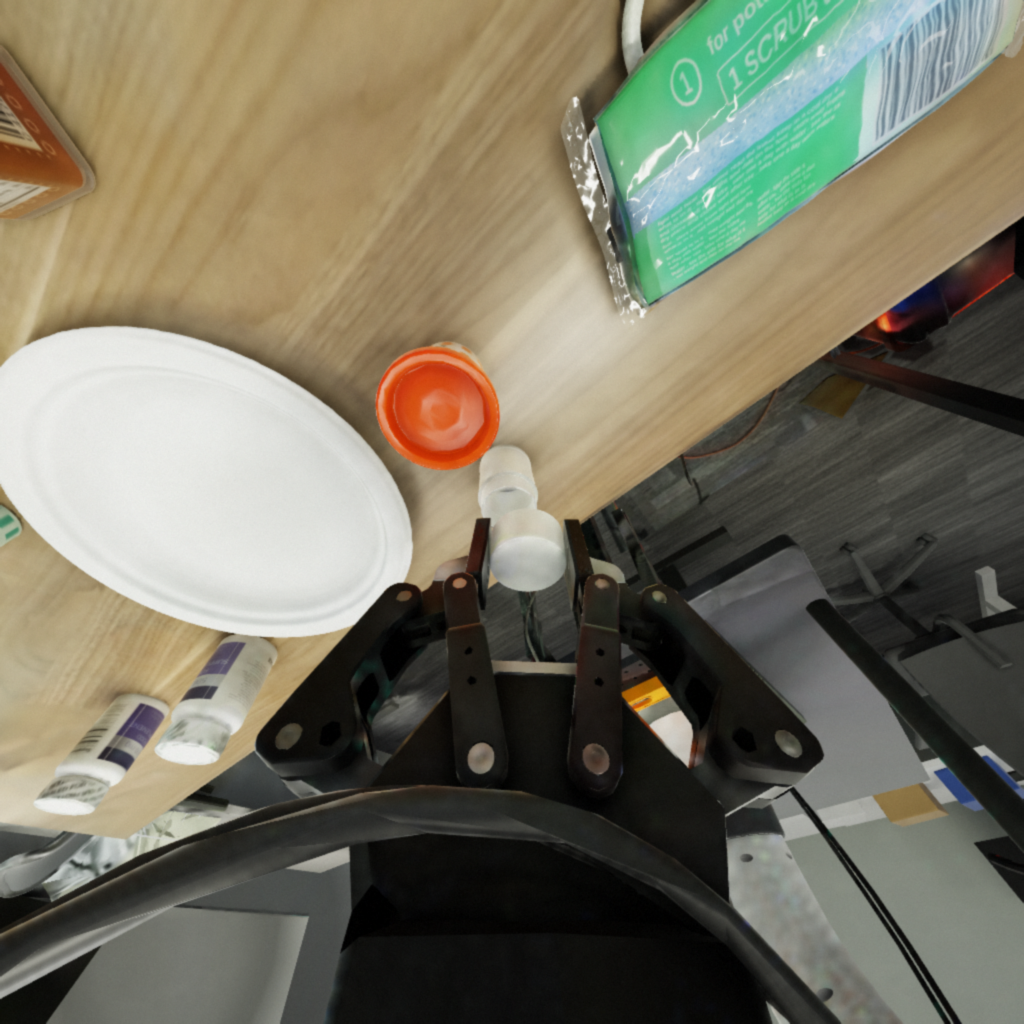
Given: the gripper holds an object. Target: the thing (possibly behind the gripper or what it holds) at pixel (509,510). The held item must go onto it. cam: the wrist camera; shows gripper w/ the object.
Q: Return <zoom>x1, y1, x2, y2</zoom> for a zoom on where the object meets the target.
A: <zoom>430, 430, 610, 610</zoom>
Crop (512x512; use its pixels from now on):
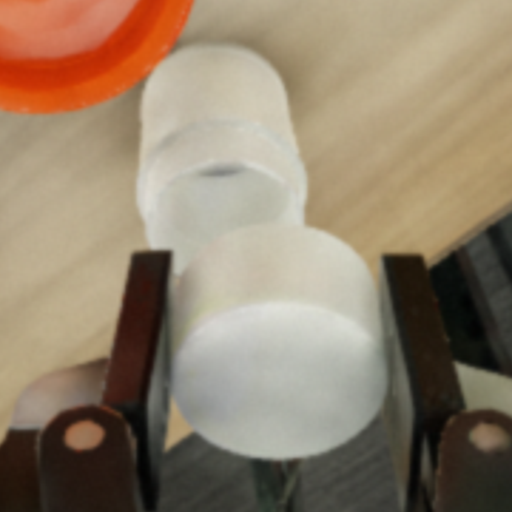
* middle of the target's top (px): (225, 228)
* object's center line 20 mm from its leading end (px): (278, 391)
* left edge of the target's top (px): (145, 236)
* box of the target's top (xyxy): [145, 159, 304, 291]
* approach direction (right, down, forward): [-0.05, -0.58, 0.81]
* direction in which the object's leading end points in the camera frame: [0.01, -0.60, 0.80]
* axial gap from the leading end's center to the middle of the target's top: 26.3 mm
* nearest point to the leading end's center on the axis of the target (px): (232, 320)
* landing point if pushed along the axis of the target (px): (263, 212)

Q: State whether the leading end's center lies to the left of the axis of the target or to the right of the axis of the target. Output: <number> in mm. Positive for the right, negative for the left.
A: +7.3

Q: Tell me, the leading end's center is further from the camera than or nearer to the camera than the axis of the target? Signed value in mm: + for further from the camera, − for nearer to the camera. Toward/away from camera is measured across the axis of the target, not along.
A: -2.7
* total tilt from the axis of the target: 4 degrees
